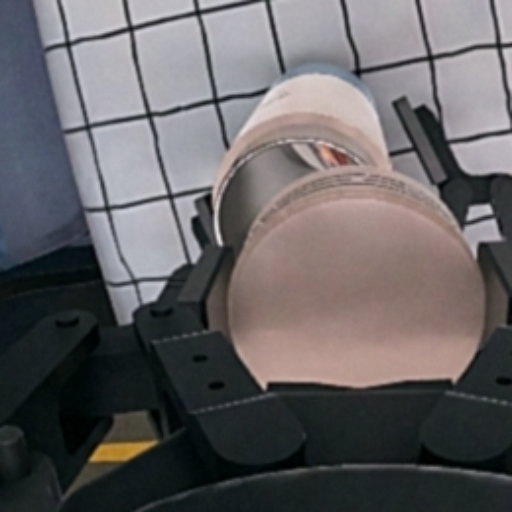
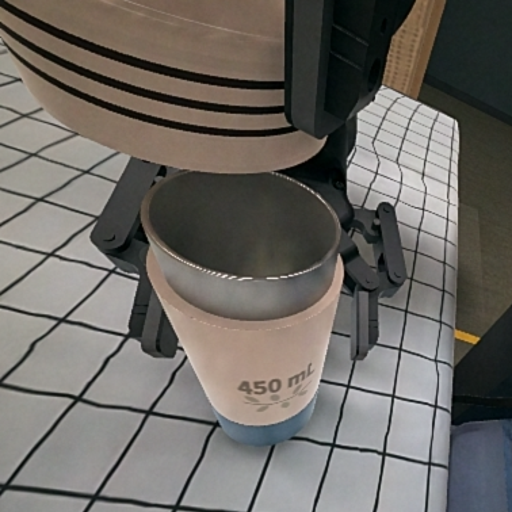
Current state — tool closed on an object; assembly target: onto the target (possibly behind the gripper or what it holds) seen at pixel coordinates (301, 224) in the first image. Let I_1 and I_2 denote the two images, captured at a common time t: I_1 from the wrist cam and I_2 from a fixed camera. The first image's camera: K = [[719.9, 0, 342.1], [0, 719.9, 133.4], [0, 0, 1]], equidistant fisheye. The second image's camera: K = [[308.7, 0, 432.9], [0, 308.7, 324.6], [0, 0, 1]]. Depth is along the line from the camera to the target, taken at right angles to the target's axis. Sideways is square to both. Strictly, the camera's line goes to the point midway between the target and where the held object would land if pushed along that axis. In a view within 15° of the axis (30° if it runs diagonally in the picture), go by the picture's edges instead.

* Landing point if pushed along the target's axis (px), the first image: (353, 243)
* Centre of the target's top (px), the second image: (253, 215)
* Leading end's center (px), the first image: (355, 277)
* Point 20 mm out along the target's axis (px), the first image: (297, 248)

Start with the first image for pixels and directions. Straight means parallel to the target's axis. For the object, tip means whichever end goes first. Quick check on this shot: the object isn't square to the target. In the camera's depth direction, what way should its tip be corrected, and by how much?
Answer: Toward the camera, 3°

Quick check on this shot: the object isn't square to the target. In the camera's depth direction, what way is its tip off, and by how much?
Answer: Away from the camera, 3°
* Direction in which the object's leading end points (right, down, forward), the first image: [0.00, -0.17, 0.99]
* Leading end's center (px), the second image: (203, 96)
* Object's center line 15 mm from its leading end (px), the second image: (188, 24)
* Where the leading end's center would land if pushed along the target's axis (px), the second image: (218, 183)
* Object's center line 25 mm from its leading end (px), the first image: (356, 314)

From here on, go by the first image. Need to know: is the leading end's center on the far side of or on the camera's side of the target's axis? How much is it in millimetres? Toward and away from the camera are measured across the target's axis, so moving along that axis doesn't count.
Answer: Far side, 5.3 mm

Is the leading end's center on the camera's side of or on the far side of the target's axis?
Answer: Far side
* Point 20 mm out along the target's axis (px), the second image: (248, 155)

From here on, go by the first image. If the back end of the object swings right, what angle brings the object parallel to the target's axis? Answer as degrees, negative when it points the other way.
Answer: 0

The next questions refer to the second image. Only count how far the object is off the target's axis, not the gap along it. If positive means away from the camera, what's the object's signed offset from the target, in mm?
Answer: +14.9 mm
